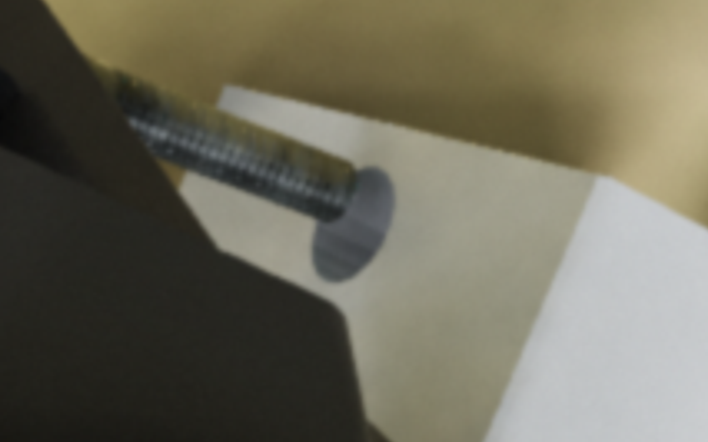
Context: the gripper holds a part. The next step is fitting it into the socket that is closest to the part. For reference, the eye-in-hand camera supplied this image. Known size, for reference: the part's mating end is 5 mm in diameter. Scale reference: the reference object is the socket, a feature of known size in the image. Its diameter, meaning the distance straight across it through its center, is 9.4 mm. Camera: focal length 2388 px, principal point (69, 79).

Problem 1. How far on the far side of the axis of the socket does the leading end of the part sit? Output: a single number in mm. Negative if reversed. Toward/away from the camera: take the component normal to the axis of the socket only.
1.6
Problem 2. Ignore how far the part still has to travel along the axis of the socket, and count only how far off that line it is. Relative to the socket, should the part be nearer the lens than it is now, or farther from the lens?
Nearer
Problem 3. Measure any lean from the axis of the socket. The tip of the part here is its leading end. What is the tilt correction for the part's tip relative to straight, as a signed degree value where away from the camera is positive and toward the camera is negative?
-5.4°
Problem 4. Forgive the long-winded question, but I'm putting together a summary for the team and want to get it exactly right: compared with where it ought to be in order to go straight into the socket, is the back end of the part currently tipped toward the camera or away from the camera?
Toward
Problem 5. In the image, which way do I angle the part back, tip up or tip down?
Tip down
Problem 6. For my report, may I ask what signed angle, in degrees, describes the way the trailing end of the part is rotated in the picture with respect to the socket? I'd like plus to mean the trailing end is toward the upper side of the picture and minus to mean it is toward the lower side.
-4.1°
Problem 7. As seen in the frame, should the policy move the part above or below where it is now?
Below
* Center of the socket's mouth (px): (352, 224)
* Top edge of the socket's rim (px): (380, 167)
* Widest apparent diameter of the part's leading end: 67 px
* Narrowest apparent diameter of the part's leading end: 41 px
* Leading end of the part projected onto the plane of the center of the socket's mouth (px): (352, 198)
